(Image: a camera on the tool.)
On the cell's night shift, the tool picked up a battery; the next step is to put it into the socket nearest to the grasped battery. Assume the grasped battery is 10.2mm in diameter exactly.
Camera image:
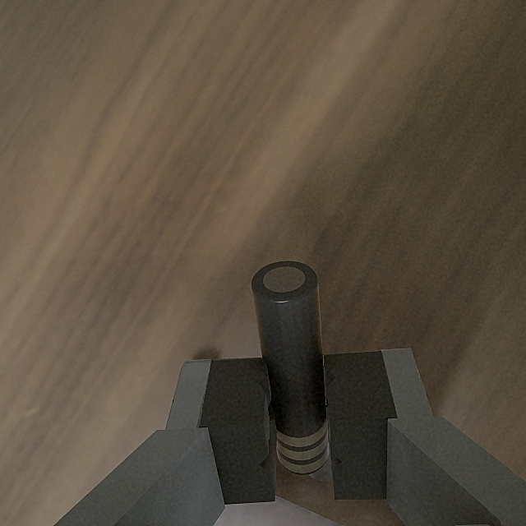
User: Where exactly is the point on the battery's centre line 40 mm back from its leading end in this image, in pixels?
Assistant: x=286, y=301

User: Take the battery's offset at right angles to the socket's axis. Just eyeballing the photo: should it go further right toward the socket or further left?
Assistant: It should go further right.

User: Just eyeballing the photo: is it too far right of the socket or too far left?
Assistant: It's too far left.

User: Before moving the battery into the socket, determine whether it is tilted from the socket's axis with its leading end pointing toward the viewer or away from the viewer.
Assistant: away

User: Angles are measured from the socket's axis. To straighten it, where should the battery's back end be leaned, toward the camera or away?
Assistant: It should be leaned away from the camera.

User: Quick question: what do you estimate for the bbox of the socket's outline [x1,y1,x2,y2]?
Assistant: [301, 442, 356, 481]

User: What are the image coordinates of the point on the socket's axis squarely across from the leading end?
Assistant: x=327, y=447

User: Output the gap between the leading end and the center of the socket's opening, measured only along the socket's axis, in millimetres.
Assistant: 3.5 mm

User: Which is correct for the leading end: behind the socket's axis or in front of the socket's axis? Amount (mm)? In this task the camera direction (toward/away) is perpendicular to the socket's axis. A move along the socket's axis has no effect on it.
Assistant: in front, 2.0 mm

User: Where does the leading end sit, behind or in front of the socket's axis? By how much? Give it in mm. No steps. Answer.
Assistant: in front, 2.0 mm

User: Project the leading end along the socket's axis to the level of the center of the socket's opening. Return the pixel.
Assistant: x=304, y=469

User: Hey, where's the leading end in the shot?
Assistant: x=303, y=456

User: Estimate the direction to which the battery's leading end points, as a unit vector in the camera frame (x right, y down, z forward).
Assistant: [0.11, 0.81, 0.57]

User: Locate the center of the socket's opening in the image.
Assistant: x=328, y=461

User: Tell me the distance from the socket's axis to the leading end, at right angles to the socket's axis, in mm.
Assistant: 5.4 mm
